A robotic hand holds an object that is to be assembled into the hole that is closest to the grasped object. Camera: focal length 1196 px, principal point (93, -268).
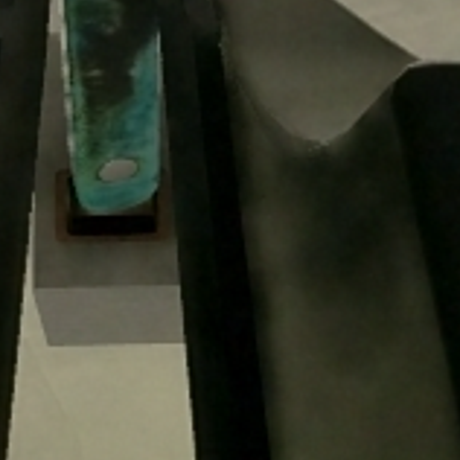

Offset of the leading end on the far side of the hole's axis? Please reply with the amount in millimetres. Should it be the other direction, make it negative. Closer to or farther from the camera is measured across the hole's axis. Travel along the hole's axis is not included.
1.7

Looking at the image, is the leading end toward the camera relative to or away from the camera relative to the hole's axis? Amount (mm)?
Away, 1.7 mm

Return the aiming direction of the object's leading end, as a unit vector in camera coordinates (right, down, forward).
[0.03, 0.77, 0.64]

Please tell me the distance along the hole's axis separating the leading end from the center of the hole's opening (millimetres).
0.9 mm

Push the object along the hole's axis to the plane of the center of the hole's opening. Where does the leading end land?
(114, 192)

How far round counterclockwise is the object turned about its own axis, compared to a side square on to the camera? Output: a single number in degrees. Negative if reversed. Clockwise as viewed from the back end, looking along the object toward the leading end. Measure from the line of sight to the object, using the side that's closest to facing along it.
10

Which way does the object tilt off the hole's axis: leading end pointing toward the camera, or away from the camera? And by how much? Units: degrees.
Toward, 13 degrees

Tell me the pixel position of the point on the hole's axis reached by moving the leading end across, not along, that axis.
(111, 202)

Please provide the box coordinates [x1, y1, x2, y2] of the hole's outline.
[65, 173, 159, 236]

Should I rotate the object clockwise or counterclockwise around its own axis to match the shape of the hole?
Clockwise

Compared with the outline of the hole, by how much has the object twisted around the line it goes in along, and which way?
Anticlockwise, 11°.

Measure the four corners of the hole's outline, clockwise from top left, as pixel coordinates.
(65, 175), (156, 173), (159, 234), (65, 236)

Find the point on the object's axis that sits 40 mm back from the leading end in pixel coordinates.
(109, 41)

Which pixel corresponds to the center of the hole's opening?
(111, 204)
